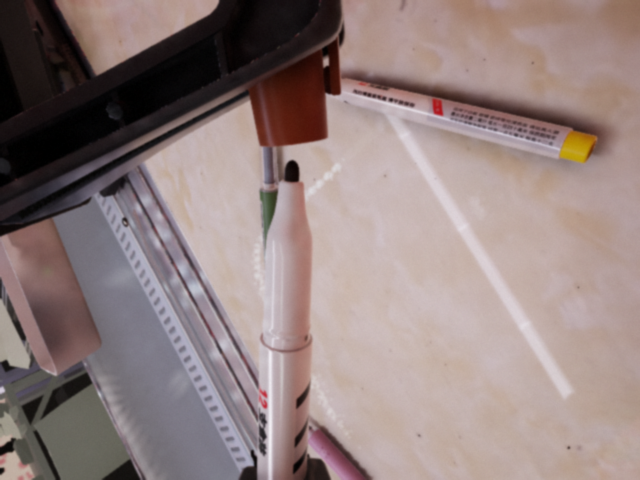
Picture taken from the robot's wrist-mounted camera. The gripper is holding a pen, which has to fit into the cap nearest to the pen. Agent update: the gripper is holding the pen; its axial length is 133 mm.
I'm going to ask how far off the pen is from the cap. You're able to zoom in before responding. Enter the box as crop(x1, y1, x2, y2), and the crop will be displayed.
crop(190, 80, 440, 330)
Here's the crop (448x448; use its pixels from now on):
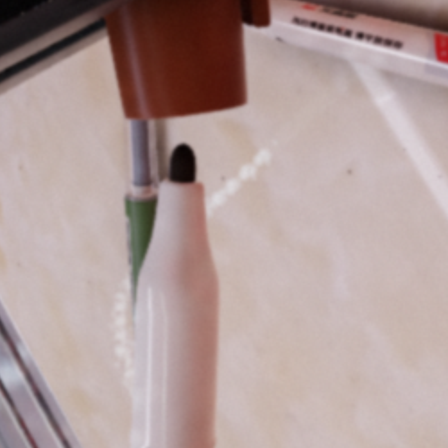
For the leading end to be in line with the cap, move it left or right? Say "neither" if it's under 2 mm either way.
neither
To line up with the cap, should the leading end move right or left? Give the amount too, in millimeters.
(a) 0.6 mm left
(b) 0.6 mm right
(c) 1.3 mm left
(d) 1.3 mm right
b
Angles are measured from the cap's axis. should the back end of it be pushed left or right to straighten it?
right
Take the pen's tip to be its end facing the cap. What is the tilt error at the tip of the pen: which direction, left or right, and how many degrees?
Right, 10°
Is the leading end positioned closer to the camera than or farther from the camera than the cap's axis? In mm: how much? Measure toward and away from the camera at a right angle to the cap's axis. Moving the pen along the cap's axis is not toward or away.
Can't tell exactly from this view: somewhere between 1.0 mm farther and 11.0 mm farther. I'd look again from closer, or from another side.
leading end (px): [183, 143]
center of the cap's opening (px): [186, 111]
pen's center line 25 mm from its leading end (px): [175, 393]
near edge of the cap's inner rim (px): [187, 115]
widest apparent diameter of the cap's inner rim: 108 px
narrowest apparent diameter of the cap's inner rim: 7 px
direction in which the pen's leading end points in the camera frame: [0.05, -0.95, -0.30]
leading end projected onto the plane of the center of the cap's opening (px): [179, 110]
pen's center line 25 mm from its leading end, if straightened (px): [217, 390]
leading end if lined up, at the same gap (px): [191, 145]
